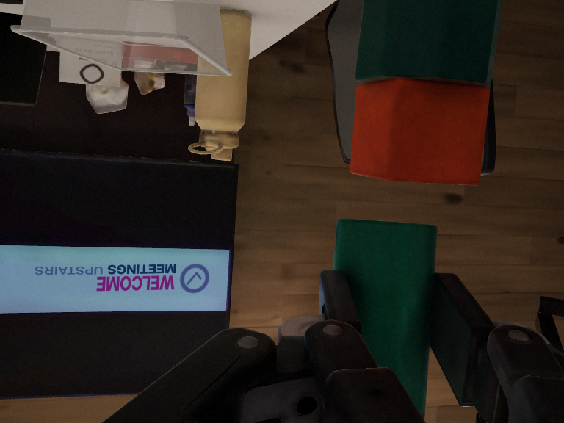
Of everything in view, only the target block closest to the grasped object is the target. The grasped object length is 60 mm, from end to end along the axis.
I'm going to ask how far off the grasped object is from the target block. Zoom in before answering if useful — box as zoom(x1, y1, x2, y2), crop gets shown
zoom(260, 80, 530, 350)
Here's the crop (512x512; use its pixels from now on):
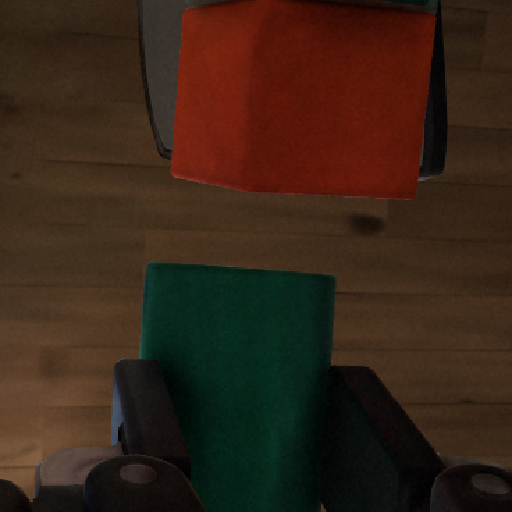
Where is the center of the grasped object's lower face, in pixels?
(239, 266)
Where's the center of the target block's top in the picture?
(285, 188)
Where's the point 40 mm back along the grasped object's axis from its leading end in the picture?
(223, 511)
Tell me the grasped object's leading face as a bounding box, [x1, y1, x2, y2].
[146, 260, 337, 273]
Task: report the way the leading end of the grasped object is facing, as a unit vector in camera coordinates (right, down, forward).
[0.07, -1.00, 0.00]
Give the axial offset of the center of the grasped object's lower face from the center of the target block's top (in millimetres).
13.1 mm
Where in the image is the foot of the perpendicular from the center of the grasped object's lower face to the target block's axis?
(278, 267)
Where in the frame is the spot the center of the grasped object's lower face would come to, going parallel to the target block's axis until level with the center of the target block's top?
(247, 186)
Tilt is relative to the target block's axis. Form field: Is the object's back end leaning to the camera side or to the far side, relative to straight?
The back end leans 7.0° to the camera side.
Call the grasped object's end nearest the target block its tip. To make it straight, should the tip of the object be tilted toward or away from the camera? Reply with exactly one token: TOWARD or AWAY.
TOWARD
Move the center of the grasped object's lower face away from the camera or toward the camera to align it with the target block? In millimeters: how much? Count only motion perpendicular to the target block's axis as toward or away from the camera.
Can't tell exactly from this view: somewhere between 5.0 mm toward and 13.0 mm away. I'd look again from closer, or from another side.
